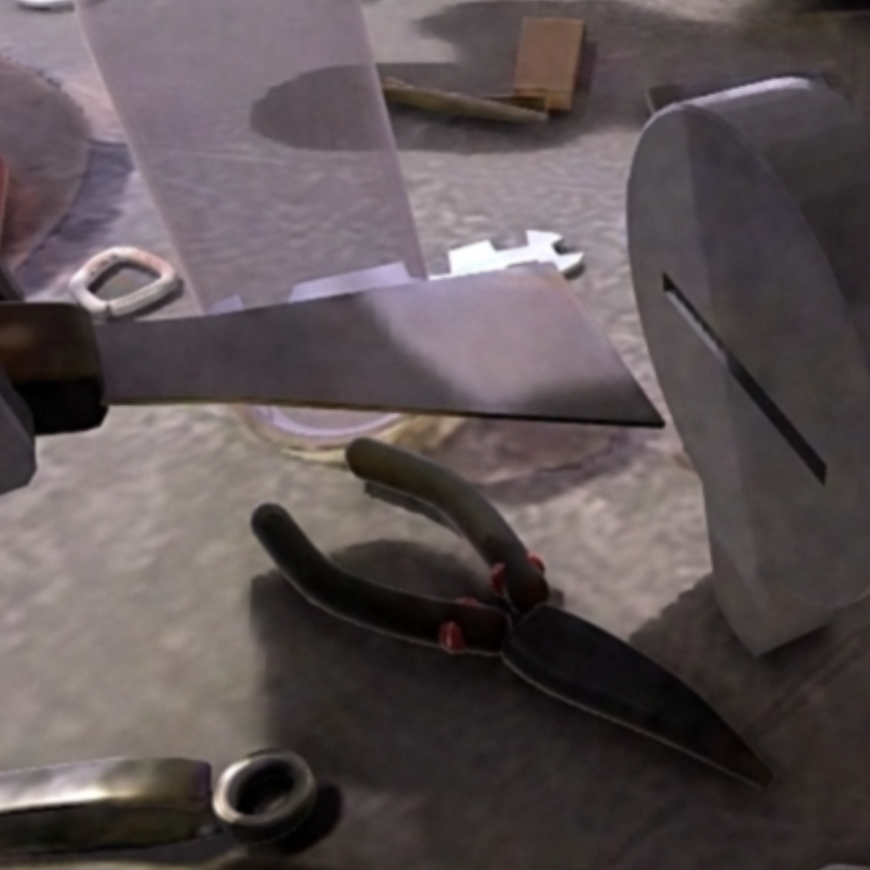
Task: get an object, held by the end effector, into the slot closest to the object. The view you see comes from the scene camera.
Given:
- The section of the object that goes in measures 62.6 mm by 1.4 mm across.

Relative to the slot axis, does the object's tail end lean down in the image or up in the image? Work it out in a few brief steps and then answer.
Leading end at (605, 338)
50 mm back along its center line: (360, 351)
If it were straight, that would be at (371, 415)
The difference has a component of 61.7 px up in the image
At about 5.34 px/mm, that's 61.7 / 5.34 = 11.6 mm
Its tail end leans asin(11.6 / 50) = 13° that way, so its leading end points down in the image
=> up

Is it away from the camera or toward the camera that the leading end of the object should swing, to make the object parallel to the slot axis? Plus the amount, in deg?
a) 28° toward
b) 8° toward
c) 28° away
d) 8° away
b

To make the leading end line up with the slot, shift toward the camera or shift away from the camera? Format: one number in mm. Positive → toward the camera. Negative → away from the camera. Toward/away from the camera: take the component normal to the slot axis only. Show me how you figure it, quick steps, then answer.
Leading end at (605, 338), slot at (738, 371)
Gap along the axis ≈ 17.5 mm
Pushed straight in, it lands at (679, 314)
Its miss has a component of 36.7 px away from the camera
Scale that way ≈ 1.71 px/mm
Offset = 36.7 / 1.71 = 21.5 mm
=> +21.5

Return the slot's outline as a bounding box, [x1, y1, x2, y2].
[662, 269, 826, 487]

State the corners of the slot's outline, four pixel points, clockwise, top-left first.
(662, 269), (826, 465), (824, 487), (663, 291)

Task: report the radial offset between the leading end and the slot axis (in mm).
26.2
